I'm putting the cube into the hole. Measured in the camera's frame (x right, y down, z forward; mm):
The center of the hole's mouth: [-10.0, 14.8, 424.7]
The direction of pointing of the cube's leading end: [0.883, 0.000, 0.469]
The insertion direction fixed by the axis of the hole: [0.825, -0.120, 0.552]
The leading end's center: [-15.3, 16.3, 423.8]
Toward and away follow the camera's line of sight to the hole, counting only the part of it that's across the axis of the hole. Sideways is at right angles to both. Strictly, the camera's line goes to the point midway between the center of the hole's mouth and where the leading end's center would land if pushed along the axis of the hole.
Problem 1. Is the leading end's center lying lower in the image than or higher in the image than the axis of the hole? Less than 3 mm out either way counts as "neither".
neither

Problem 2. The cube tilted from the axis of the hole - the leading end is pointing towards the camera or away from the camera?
Towards

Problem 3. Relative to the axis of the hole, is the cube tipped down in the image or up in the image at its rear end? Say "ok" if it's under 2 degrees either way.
Up

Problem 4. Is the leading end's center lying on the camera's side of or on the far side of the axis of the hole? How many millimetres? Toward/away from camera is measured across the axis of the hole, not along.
Far side, 2 mm
